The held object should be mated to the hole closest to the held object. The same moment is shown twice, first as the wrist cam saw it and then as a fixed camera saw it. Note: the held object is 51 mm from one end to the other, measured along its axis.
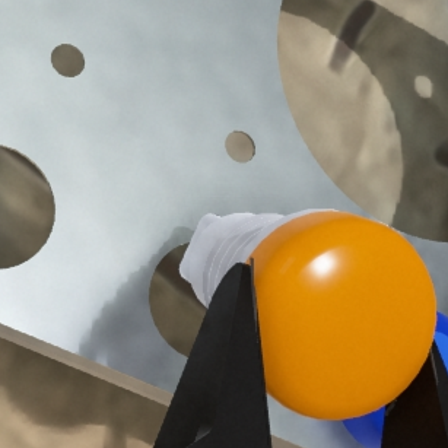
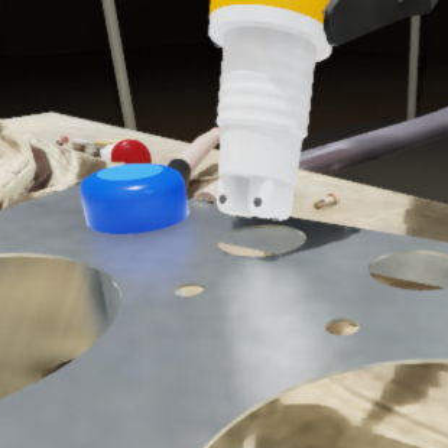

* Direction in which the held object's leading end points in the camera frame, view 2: [-0.12, 0.98, 0.16]

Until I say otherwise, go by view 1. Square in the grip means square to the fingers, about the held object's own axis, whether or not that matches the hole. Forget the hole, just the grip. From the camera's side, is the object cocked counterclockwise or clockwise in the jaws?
clockwise

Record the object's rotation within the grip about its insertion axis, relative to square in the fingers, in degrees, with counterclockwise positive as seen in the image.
-2°
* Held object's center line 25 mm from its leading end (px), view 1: (278, 286)
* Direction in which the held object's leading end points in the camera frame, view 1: [-0.31, -0.15, 0.94]
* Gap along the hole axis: 7.7 mm
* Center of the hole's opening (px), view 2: (261, 239)
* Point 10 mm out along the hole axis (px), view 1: (230, 290)

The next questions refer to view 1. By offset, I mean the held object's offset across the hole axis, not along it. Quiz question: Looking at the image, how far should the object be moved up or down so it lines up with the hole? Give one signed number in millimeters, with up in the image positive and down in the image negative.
-6.0 mm

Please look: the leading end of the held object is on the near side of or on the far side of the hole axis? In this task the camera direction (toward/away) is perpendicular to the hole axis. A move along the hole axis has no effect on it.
Far side

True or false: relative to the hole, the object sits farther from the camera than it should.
True
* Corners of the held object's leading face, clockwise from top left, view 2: (214, 213), (265, 218), (291, 222), (242, 217)
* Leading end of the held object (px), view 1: (222, 256)
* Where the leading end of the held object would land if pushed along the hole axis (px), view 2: (256, 249)
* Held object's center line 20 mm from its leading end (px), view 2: (262, 127)
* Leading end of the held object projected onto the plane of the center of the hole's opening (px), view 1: (203, 264)

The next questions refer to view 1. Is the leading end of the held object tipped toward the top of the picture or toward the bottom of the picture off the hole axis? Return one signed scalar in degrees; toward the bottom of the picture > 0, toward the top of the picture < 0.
-18

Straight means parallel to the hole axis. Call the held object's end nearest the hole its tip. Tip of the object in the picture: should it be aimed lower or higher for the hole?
lower

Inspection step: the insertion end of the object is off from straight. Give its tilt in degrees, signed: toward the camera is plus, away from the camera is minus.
-14°
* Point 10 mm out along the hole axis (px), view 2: (258, 199)
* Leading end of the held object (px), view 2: (253, 218)
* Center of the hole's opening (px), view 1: (205, 300)

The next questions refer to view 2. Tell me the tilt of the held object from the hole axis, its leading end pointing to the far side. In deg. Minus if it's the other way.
-20

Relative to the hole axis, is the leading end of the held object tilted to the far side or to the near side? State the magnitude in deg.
20 degrees to the near side
